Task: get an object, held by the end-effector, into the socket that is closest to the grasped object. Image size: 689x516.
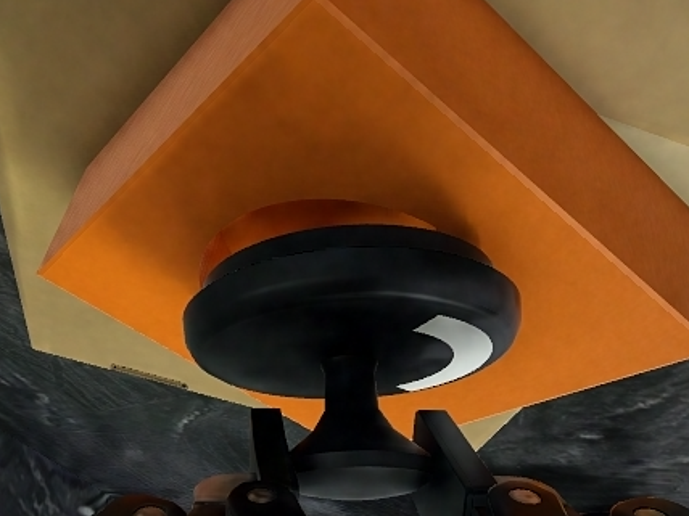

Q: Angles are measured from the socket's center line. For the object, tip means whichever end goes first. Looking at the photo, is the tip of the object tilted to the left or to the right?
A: To the left.
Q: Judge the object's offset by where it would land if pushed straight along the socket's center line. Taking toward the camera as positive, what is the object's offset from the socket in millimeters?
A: 18 mm
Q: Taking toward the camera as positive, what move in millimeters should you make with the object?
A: -18 mm
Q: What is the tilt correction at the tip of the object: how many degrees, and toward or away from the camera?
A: 13° away from the camera
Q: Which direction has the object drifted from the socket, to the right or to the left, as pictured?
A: It has drifted to the right.
